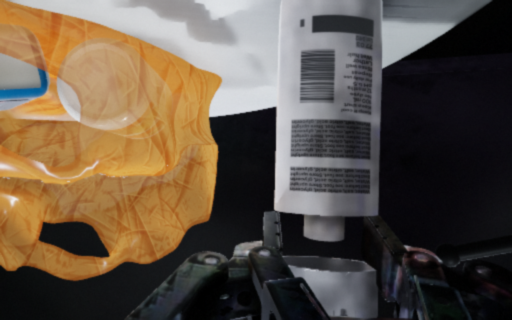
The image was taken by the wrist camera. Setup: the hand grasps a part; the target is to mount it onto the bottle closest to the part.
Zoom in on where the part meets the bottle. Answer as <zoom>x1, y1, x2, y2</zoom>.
<zoom>230, 140, 410, 320</zoom>
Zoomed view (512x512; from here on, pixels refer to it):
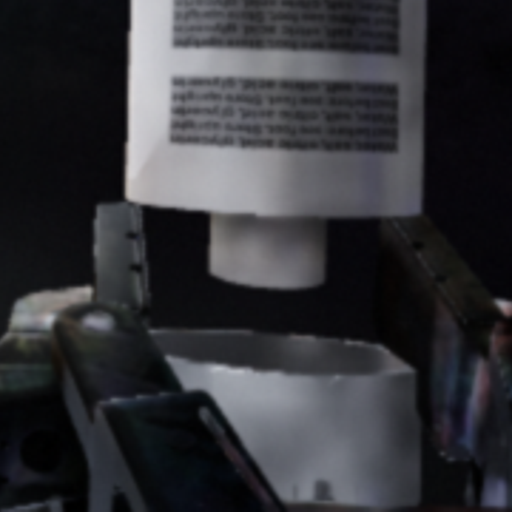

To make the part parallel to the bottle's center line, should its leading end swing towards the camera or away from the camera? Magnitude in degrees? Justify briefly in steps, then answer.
Leading end at (267, 348)
10 mm back along its center line: (264, 413)
If it were straight, that would be at (265, 412)
The difference has a component of 1.2 px towards the camera
At about 2.05 px/mm, that's 1.2 / 2.05 = 0.6 mm
Its back end leans asin(0.6 / 10) = 3° that way, so its leading end points away from the camera
So: 3° towards
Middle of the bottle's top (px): (266, 276)
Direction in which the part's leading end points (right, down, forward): [0.05, -0.99, 0.09]

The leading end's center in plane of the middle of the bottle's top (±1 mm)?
No
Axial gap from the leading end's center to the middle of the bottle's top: 11.2 mm
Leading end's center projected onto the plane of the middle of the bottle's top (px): (268, 277)
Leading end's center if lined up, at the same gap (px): (264, 347)
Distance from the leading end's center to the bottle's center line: 0.7 mm
